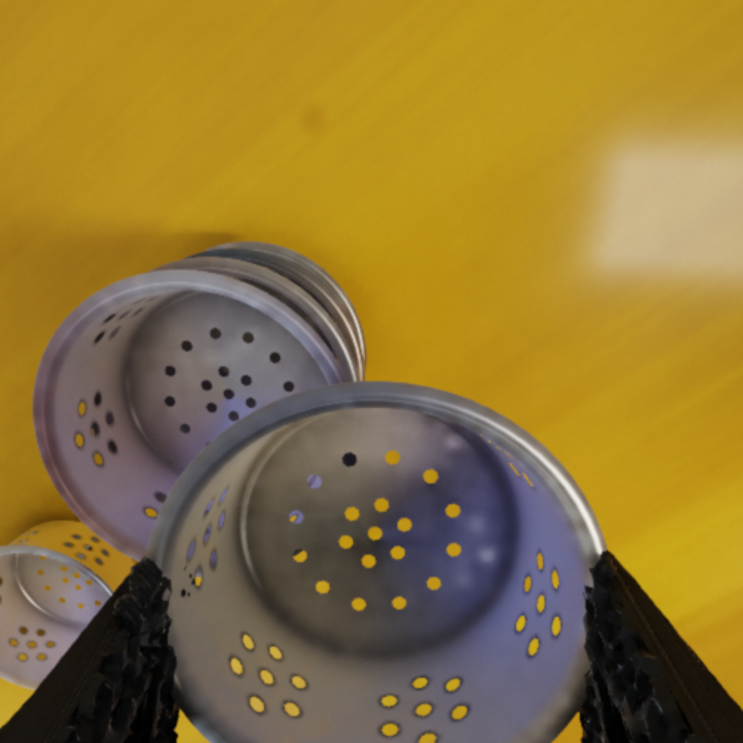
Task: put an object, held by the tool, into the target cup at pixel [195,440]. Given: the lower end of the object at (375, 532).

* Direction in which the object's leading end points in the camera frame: [0.05, -0.26, 0.96]
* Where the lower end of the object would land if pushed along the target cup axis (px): (375, 502)
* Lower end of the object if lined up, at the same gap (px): (177, 465)

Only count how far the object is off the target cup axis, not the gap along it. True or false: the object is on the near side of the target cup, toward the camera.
False
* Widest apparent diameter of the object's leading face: 279 px
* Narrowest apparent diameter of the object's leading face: 259 px
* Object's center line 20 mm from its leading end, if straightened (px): (374, 587)

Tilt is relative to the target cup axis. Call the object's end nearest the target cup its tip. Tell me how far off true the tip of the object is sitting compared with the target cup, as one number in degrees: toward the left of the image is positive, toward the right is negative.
-3°

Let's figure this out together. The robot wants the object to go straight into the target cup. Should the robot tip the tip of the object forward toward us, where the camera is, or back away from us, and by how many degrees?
Forward toward us, 8 degrees.

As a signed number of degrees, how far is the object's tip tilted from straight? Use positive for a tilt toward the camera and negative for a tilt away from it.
-8°
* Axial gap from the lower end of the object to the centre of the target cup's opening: 13.8 mm
